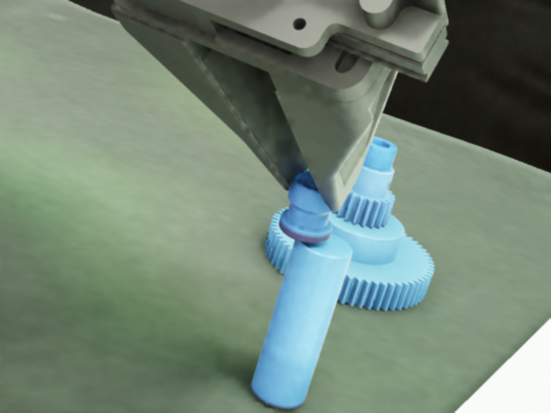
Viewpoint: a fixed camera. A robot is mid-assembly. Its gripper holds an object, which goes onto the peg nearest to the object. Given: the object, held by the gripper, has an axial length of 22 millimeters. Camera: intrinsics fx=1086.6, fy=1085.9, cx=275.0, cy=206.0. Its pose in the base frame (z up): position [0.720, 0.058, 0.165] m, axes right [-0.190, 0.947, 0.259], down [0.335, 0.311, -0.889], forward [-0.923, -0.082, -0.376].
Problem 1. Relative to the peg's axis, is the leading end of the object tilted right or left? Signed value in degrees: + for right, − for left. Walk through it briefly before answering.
Leading end at [304, 230]
10 mm back along its center line: [312, 198]
If it were straight, that would be at [314, 197]
The difference has a component of 1.6 px left
At about 3.77 px/mm, that's 1.6 / 3.77 = 0.4 mm
Its top leans asin(0.4 / 10) = 2° that way, so its leading end points right
=> +2
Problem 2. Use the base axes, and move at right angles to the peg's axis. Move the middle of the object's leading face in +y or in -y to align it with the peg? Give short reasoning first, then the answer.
Move right ≈ 6.2 mm, along [-0.04, 1.00, 0.00]
Move away from the camera ≈ -0.1 mm, along [-1.00, -0.04, 0.00]
y: 6.2 × 1.0 + -0.1 × -0.04 = 6.2 mm
=> +y
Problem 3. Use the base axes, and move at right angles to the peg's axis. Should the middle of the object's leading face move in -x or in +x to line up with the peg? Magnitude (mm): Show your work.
Move right ≈ 6.2 mm, along [-0.04, 1.00, 0.00]
Move away from the camera ≈ -0.1 mm, along [-1.00, -0.04, 0.00]
x: 6.2 × -0.04 + -0.1 × -1.0 = -0.1 mm
=> -x, 0.1 mm
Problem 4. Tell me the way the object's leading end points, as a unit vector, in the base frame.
[-0.07, 0.04, -1.00]
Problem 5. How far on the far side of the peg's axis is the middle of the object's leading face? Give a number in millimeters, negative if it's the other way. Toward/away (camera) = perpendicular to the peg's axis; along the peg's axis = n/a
+0.1
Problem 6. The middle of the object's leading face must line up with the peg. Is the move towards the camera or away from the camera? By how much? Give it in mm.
Towards, 0.1 mm
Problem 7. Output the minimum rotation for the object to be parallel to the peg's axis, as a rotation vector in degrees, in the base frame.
[-2, -4, 0]
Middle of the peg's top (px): [324, 242]
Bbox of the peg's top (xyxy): [296, 228, 353, 257]
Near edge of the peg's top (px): [321, 254]
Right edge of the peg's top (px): [353, 251]
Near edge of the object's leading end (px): [300, 242]
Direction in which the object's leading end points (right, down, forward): [-0.21, 0.88, 0.43]
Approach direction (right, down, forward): [-0.26, 0.89, 0.38]
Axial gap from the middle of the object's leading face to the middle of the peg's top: 1.5 mm
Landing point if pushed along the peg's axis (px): [302, 235]
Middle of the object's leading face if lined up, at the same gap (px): [326, 237]
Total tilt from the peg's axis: 5°
